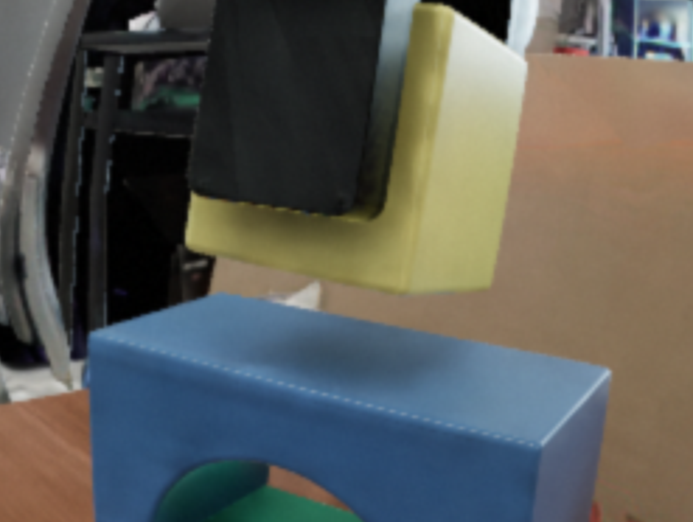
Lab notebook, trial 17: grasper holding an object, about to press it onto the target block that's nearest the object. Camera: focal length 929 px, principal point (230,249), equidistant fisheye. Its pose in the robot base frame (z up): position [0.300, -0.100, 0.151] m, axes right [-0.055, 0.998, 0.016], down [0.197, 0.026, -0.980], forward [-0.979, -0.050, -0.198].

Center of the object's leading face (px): (344,272)
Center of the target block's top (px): (344,350)
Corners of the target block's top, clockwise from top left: (82,331), (220,290), (613,364), (540,444)
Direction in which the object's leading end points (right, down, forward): [-0.15, 0.98, 0.08]
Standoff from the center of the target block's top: 9.6 mm
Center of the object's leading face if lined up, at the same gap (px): (347,273)
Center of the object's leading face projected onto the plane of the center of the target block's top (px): (340,349)
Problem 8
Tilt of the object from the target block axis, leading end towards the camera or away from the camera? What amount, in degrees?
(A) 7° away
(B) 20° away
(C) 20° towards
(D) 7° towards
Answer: D
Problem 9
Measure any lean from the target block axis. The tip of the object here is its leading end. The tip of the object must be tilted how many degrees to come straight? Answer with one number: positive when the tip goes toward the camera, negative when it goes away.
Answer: -7°
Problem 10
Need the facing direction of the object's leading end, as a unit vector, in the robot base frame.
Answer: [0.12, -0.13, -0.98]
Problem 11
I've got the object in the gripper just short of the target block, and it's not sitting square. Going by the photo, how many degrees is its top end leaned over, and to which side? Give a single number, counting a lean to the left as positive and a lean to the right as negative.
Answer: -7°
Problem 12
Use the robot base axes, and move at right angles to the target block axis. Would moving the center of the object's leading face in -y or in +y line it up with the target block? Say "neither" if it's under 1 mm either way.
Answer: neither
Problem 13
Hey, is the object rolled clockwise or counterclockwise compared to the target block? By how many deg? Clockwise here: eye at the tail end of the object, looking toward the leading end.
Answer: 1° counterclockwise
